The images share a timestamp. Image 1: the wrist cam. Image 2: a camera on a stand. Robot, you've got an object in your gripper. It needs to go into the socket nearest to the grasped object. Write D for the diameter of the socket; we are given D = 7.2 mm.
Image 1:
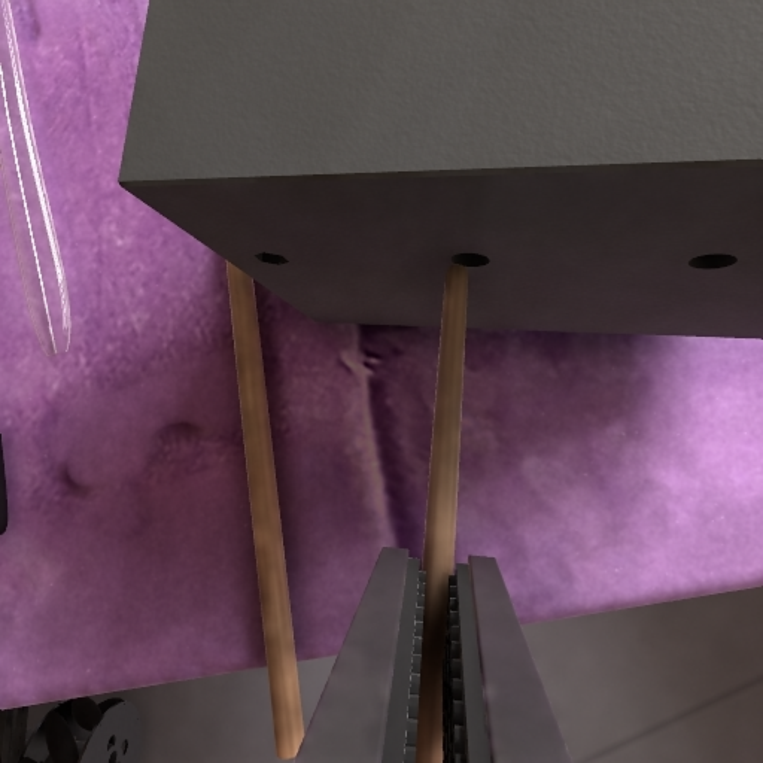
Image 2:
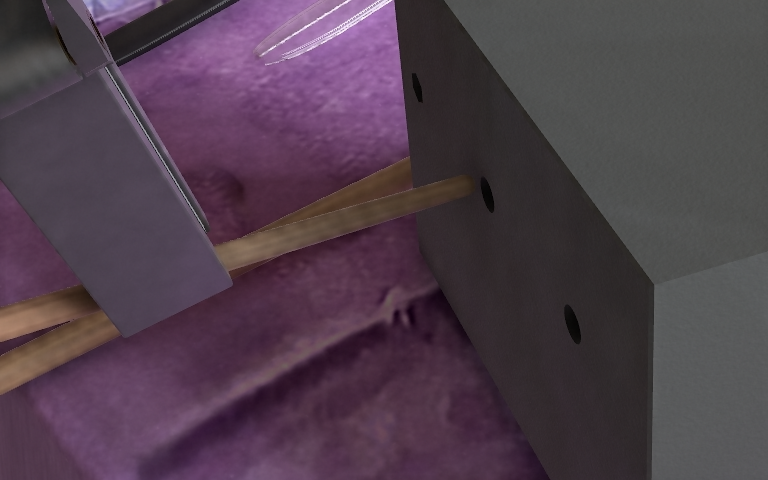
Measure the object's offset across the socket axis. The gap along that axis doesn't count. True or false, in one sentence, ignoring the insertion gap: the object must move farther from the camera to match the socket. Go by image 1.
True, it must move farther from the camera.

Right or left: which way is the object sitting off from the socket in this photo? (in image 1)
left

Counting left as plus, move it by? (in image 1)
-2 mm

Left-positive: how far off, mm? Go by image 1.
2 mm
